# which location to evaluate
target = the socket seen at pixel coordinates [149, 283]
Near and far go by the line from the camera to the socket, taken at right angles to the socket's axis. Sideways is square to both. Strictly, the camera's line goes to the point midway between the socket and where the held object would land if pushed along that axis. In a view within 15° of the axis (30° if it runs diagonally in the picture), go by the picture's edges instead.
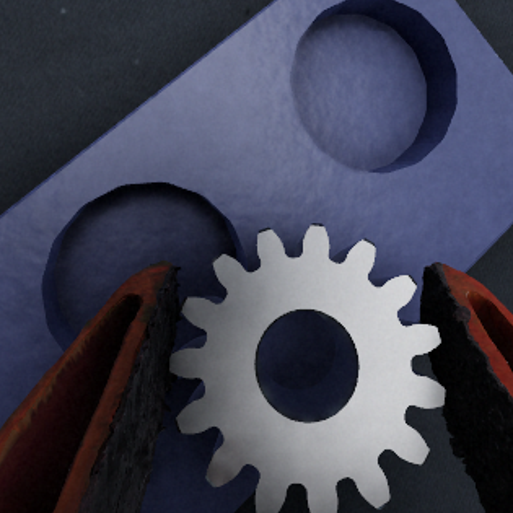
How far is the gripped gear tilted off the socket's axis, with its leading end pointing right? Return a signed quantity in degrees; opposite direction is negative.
5

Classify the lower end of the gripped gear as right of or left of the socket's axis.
right

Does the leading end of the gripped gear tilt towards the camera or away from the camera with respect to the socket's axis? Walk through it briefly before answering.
If it were straight, the gripped gear would be seen about 24° from end-on
It's seen about 6° from end-on
Its tail end leans 24 - 6 = 18° towards the camera, so its leading end points away from the camera
=> away

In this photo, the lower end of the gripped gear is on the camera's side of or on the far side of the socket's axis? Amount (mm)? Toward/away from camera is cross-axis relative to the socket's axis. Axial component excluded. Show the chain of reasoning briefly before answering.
Leading end at (296, 347), socket at (149, 283)
Gap along the axis ≈ 16.1 mm
Pushed straight in, it lands at (277, 323)
Its miss has a component of 97.4 px away from the camera
Scale that way ≈ 4.49 px/mm
Offset = 97.4 / 4.49 = 21.7 mm
=> 21.7 mm to the far side
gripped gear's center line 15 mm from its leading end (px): (302, 356)
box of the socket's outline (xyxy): [43, 182, 247, 387]
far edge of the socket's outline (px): (192, 374)
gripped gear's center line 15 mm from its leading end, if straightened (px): (321, 376)
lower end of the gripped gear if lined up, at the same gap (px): (148, 301)
